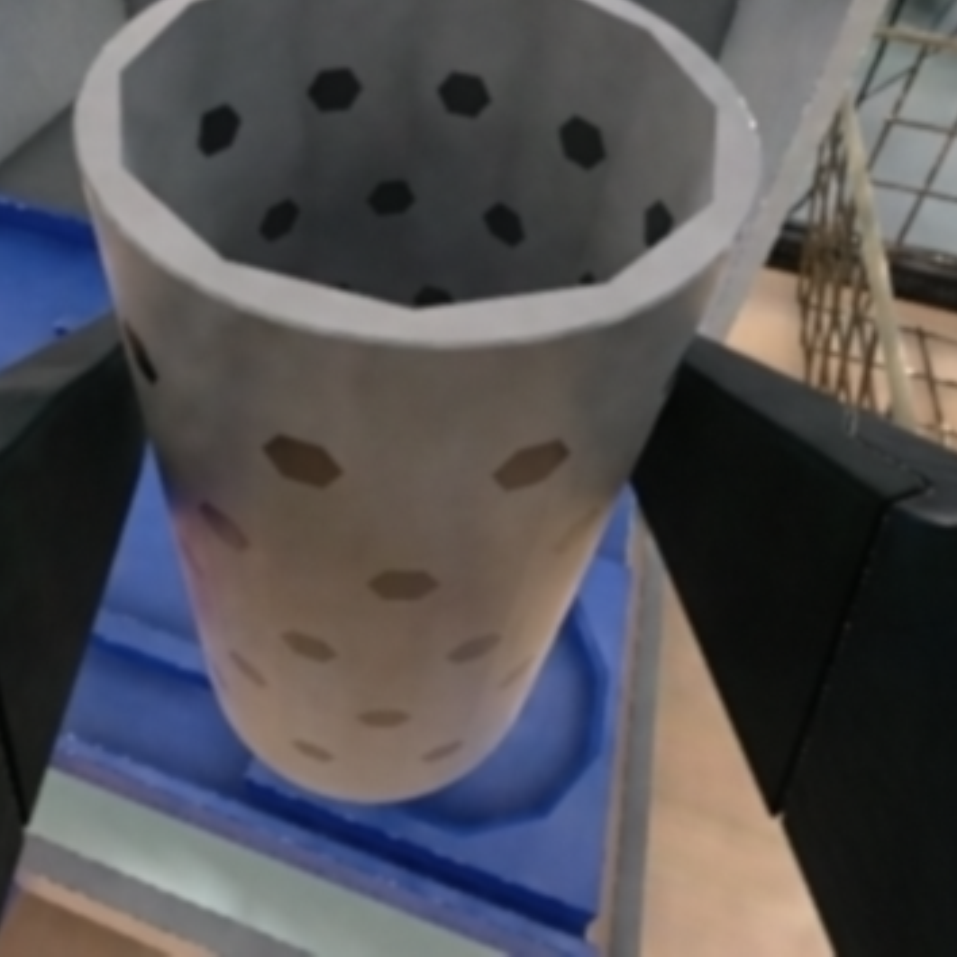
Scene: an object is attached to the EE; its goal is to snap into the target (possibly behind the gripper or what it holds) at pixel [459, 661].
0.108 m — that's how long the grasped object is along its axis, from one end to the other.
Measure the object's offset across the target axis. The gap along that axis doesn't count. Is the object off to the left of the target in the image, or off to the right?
It's off to the left.
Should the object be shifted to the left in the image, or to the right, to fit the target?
It should be shifted to the right.
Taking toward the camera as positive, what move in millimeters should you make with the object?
-17 mm
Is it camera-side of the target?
Yes.
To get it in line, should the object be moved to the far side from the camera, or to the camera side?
To the far side from the camera, 17 mm.
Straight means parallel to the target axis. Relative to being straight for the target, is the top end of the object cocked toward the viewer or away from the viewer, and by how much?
Toward the viewer, 3°
